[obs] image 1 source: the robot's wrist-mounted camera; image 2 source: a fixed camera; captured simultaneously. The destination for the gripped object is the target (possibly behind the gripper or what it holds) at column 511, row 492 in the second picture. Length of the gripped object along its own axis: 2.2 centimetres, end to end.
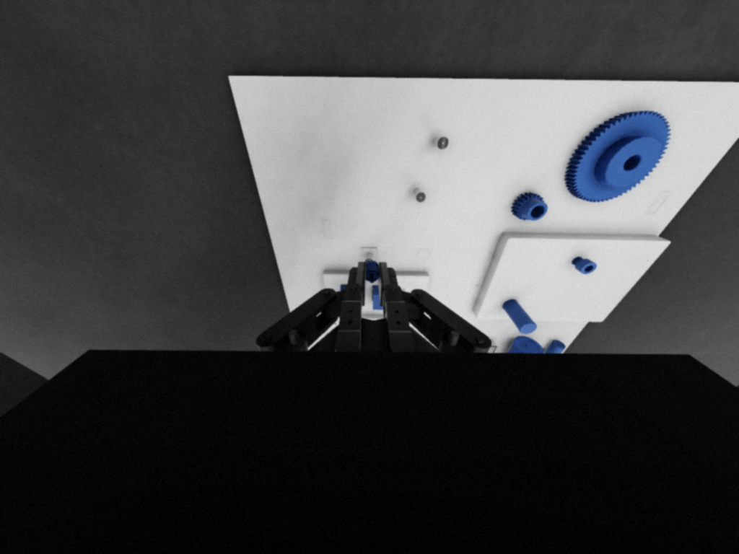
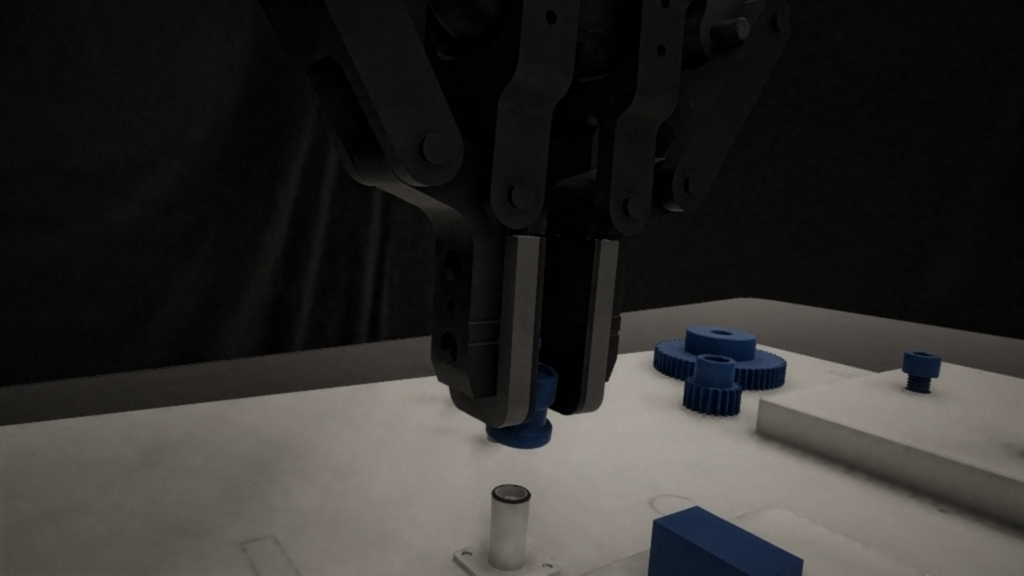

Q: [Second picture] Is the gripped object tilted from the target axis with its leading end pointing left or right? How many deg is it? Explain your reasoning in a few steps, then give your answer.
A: Leading end at [517, 434]
10 mm back along its center line: [524, 391]
If it were straight, that would be at [521, 389]
The difference has a component of 3.4 px right
At about 4.69 px/mm, that's 3.4 / 4.69 = 0.7 mm
Its back end leans asin(0.7 / 10) = 4° that way, so its leading end points left
Answer: left, 4°
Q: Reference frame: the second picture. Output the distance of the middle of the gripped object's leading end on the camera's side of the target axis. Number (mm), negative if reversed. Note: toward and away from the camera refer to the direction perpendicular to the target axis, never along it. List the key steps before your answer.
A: The second picture: leading end at [517, 434], target at [511, 492]
The first picture: leading end at [371, 266], target at [368, 262]
Let g be the gap along the axis, d the offset away from the second picture's camera, and s the offset to the right in the second picture
s ≈ 0.6 mm
In the second picture it looks 11.9 mm out along the axis: 0.91 g + 0.42 d = 11.9
In the first picture it looks 3.3 mm out along the axis: 0.51 g - 0.7 d + 0.51 s = 3.3
Solving: g = 11.3 mm, d = 3.9 mm
Answer: -3.9
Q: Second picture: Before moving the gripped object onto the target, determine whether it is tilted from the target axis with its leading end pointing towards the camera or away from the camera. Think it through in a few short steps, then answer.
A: Leading end at [517, 434]
10 mm back along its center line: [524, 391]
If it were straight, that would be at [521, 389]
The difference has a component of 0.9 px towards the camera
At about 1.33 px/mm, that's 0.9 / 1.33 = 0.7 mm
Its back end leans asin(0.7 / 10) = 4° that way, so its leading end points away from the camera
Answer: away
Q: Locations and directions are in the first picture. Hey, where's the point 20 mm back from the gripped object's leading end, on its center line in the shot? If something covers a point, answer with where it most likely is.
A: [371, 280]
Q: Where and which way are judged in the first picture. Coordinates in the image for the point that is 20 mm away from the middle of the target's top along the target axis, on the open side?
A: [368, 273]
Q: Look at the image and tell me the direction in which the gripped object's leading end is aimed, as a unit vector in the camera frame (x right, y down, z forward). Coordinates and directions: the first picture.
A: [0.00, -0.64, 0.77]
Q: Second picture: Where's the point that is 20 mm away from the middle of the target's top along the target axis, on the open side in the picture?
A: [517, 401]
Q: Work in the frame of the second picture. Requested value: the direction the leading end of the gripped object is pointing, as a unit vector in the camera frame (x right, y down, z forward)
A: [-0.13, 0.97, 0.20]
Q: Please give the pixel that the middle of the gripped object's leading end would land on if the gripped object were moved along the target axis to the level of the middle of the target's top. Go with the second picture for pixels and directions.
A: [514, 484]
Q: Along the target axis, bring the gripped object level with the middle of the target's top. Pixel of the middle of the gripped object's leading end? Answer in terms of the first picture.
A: [371, 260]
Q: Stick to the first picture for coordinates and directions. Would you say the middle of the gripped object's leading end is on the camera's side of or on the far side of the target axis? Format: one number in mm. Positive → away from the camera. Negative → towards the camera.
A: -2.8
